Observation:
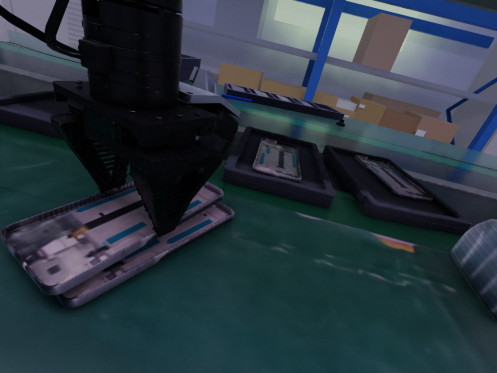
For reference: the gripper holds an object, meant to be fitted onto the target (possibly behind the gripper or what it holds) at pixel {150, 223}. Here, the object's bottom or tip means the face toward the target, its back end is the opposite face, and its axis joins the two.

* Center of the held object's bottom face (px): (136, 213)
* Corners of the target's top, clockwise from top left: (19, 238), (191, 183), (238, 212), (66, 306)
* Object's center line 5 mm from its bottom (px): (136, 209)
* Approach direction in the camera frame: [-0.22, 0.86, 0.46]
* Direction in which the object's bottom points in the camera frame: [-0.18, 0.85, 0.50]
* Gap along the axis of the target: 8.2 mm
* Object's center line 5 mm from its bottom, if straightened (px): (136, 209)
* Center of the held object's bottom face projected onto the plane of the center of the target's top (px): (136, 221)
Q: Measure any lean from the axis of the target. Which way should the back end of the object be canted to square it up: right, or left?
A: It should be canted right.
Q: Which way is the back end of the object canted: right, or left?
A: It's canted left.
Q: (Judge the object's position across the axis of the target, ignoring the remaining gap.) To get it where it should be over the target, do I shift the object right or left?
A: right
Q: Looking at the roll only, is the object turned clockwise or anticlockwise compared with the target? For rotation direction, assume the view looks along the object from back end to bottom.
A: Anticlockwise
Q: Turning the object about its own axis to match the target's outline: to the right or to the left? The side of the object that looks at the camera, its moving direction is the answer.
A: Left
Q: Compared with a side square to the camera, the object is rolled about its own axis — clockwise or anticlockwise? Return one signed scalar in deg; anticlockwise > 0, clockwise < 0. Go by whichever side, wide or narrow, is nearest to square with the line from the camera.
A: 33
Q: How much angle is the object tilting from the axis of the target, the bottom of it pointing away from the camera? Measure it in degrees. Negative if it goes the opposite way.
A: 2
